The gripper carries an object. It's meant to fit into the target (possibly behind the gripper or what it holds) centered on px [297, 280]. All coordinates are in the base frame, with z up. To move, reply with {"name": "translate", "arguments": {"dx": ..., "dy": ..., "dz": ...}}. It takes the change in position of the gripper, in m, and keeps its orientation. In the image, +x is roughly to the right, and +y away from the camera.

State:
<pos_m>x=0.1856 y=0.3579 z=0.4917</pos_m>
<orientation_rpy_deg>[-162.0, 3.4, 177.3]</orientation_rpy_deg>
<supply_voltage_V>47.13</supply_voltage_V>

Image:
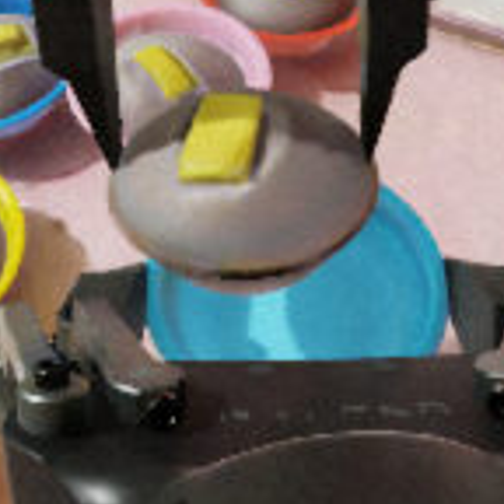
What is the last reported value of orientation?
[-162.0, 3.4, 177.3]
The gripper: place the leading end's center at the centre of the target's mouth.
{"name": "translate", "arguments": {"dx": 0.0115, "dy": -0.0081, "dz": -0.0093}}
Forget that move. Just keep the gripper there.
{"name": "translate", "arguments": {"dx": 0.0000, "dy": 0.0000, "dz": 0.0000}}
